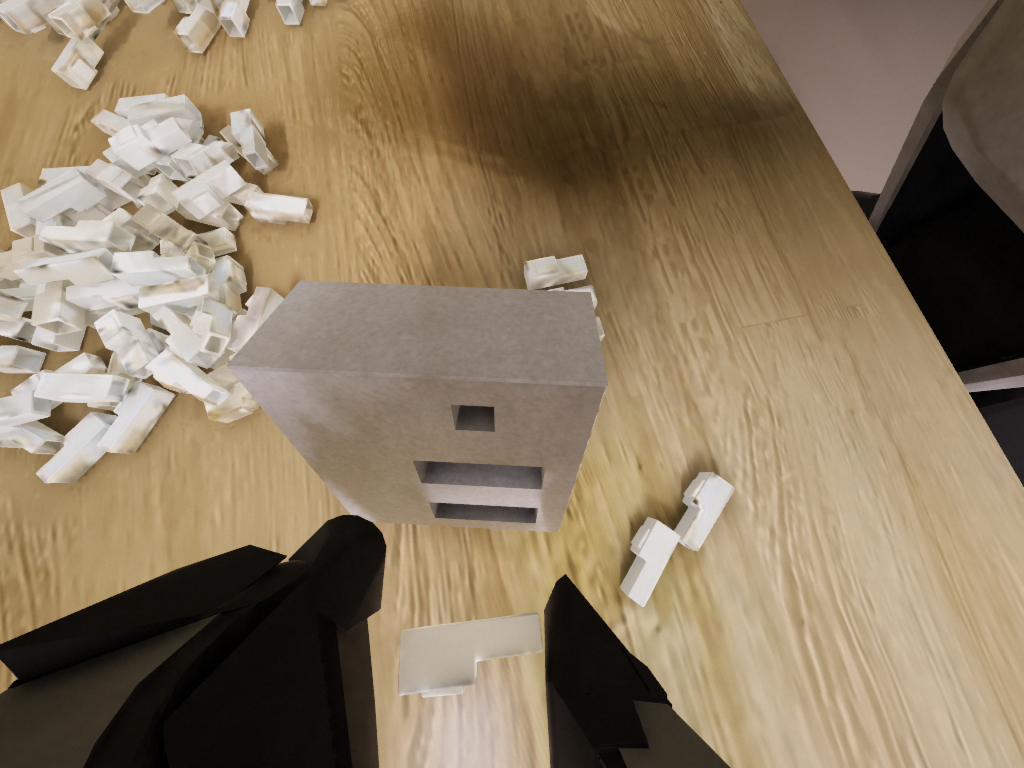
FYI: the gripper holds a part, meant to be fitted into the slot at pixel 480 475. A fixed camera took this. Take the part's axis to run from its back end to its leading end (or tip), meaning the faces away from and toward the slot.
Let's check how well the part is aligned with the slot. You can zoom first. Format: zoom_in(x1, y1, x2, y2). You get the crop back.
zoom_in(350, 450, 660, 760)
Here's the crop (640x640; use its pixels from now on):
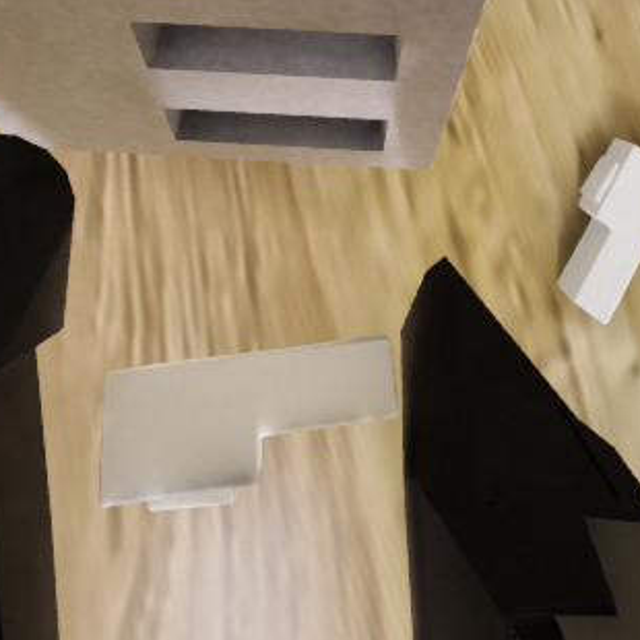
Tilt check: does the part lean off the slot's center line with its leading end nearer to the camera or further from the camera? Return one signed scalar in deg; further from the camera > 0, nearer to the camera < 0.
-8
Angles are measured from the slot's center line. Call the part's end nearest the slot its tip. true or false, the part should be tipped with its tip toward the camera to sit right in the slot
false
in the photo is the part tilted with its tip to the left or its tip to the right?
left
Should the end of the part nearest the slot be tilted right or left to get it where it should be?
right
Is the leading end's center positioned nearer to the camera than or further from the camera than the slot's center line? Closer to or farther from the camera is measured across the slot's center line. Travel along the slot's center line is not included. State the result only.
further
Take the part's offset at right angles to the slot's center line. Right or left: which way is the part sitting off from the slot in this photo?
right
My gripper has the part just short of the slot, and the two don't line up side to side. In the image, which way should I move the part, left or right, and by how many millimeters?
Left, 1.7 mm
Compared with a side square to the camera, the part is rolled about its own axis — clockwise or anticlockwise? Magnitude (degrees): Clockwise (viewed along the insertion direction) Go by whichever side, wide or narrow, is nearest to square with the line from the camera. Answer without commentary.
anticlockwise, 3°
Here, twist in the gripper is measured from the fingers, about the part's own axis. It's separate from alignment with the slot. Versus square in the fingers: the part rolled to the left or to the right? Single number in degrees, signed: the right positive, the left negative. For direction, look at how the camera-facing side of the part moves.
1
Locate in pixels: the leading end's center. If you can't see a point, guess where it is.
(252, 352)
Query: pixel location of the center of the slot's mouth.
(268, 52)
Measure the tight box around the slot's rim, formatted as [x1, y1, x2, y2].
[129, 21, 403, 81]
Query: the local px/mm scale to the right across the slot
9.8
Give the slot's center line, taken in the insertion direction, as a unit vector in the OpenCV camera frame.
[0.05, -0.74, 0.67]
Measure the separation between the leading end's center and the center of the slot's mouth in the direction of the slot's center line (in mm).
23.3 mm
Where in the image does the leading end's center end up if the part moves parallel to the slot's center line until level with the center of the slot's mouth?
(277, 115)
